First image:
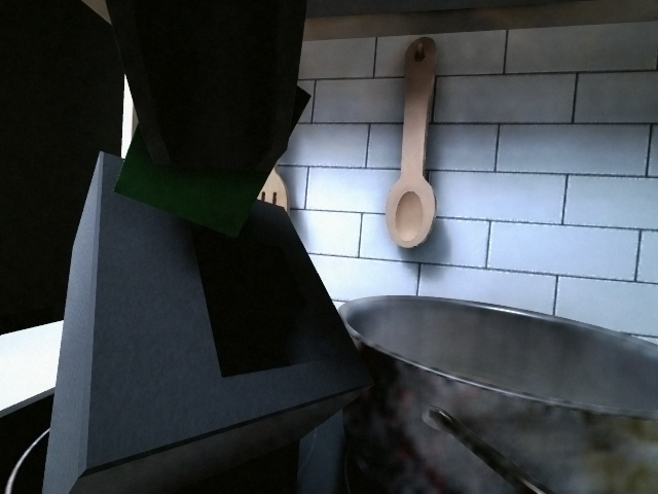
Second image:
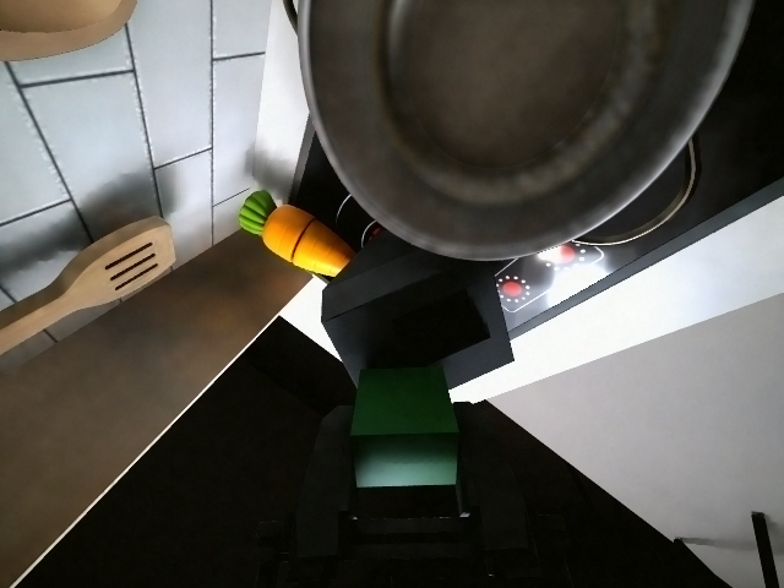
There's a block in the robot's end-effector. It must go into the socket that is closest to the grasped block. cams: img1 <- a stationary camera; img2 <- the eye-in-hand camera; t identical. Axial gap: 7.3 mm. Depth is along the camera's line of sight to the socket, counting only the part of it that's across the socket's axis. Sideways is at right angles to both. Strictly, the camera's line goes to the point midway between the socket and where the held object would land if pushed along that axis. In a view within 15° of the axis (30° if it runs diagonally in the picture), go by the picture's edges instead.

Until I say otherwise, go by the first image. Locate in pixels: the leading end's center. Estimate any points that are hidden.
[189, 190]

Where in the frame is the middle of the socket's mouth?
[260, 293]

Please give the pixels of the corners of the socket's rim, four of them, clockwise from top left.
[191, 231], [281, 247], [331, 358], [221, 377]

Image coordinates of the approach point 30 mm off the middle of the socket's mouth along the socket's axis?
[323, 212]

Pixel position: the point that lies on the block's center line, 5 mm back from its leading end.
[196, 175]

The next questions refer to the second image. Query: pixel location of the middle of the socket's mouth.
[443, 329]

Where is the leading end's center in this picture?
[402, 390]

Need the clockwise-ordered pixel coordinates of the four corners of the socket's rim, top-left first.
[391, 320], [476, 283], [490, 337], [413, 371]

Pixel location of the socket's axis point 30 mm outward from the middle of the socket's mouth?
[471, 365]

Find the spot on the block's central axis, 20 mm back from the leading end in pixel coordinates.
[403, 424]

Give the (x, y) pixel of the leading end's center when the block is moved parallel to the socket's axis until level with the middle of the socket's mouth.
[398, 381]

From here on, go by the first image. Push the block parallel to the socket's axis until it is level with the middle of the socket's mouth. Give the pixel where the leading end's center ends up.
[180, 210]

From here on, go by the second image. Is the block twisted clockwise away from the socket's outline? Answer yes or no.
Yes

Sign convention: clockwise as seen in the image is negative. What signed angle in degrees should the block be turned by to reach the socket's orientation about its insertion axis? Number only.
18

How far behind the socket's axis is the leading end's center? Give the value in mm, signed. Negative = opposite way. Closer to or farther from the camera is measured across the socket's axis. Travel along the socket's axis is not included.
15

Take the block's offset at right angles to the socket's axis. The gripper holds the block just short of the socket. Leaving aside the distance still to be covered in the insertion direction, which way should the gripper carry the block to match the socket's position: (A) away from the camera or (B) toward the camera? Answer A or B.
B

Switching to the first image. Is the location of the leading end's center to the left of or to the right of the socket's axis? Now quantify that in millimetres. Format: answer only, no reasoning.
30 mm left

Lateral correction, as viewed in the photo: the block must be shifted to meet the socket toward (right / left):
Right
